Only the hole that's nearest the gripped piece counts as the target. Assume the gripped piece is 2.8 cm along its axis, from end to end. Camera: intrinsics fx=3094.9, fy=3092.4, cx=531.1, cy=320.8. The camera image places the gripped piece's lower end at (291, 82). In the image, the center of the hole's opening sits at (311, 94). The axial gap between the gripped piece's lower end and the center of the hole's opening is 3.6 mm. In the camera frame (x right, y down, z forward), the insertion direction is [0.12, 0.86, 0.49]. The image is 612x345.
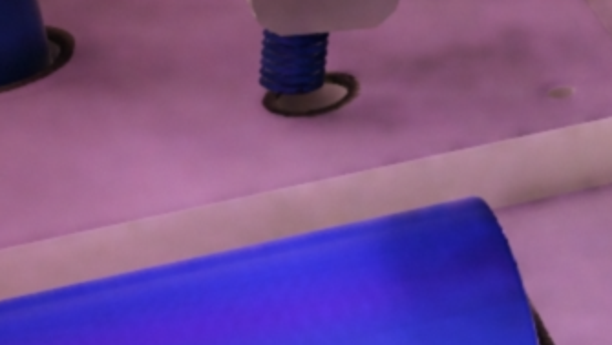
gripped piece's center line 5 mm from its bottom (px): (294, 45)
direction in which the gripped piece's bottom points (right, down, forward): [-0.11, 0.89, 0.45]
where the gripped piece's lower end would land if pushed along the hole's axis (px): (296, 108)
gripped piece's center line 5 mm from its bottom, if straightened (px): (285, 46)

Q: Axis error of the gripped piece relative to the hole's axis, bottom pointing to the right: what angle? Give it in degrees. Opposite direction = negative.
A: -14

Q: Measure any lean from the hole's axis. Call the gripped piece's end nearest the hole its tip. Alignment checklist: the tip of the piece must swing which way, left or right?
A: right

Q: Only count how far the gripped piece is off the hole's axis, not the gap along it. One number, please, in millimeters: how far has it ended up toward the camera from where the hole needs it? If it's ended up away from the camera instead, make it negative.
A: +3.6 mm

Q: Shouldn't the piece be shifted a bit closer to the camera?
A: No

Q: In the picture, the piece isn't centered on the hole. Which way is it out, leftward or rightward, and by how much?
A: Leftward, 2.2 mm

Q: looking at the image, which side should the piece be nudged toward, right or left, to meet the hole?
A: right
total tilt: 14 deg
